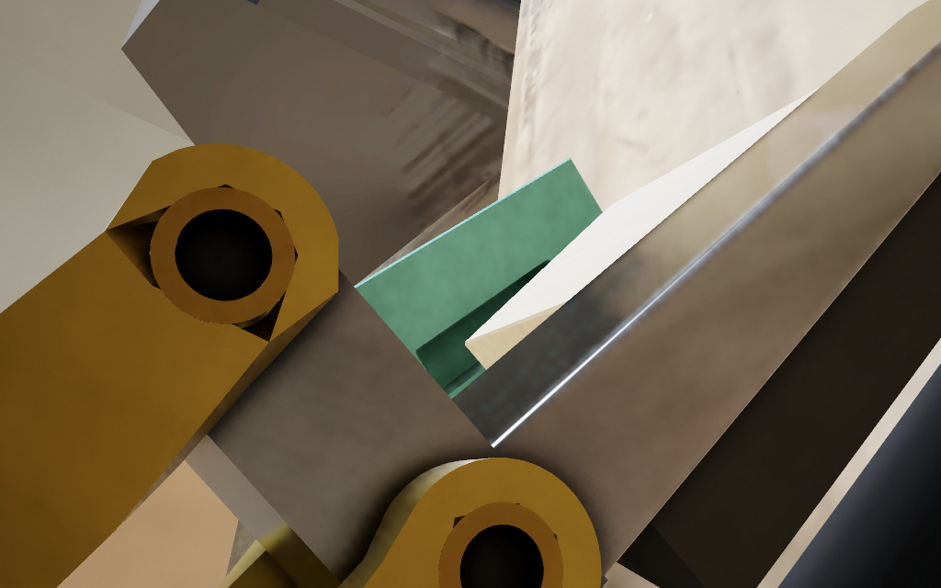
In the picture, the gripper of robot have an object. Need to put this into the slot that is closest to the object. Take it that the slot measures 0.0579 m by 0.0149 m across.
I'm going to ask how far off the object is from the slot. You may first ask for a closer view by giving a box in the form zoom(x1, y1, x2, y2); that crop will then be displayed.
zoom(380, 80, 780, 480)
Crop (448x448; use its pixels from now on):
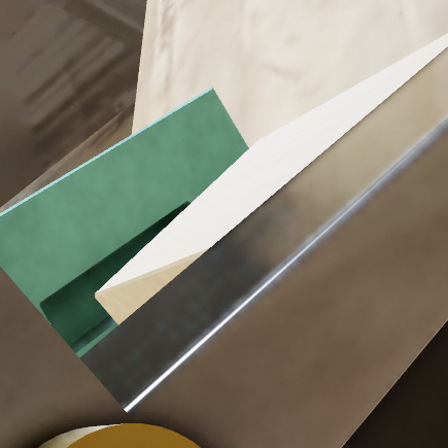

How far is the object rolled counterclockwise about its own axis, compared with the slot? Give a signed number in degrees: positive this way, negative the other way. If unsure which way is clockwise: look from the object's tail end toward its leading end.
+9

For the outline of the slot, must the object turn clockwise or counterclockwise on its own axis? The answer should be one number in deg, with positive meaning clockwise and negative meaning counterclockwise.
+9

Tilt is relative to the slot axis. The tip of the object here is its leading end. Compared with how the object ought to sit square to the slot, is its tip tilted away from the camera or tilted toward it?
Away from the camera

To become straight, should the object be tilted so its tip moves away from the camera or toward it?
It should be tilted so its tip moves toward the camera.

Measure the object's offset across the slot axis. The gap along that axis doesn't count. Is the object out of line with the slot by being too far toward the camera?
Yes

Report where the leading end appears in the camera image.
(199, 237)

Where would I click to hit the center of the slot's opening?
(133, 273)

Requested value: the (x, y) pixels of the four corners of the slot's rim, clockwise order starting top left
(38, 303), (188, 199), (216, 246), (70, 356)

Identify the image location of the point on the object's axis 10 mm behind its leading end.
(218, 229)

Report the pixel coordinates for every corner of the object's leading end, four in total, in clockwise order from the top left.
(92, 295), (258, 139), (295, 185), (134, 344)

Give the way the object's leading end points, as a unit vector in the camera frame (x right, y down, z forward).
[-0.34, 0.18, 0.92]

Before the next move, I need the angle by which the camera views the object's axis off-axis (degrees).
28

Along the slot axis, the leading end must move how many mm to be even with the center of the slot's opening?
32.9 mm

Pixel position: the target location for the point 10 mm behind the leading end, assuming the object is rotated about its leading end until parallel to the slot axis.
(227, 225)

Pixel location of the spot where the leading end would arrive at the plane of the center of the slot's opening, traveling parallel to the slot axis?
(118, 272)
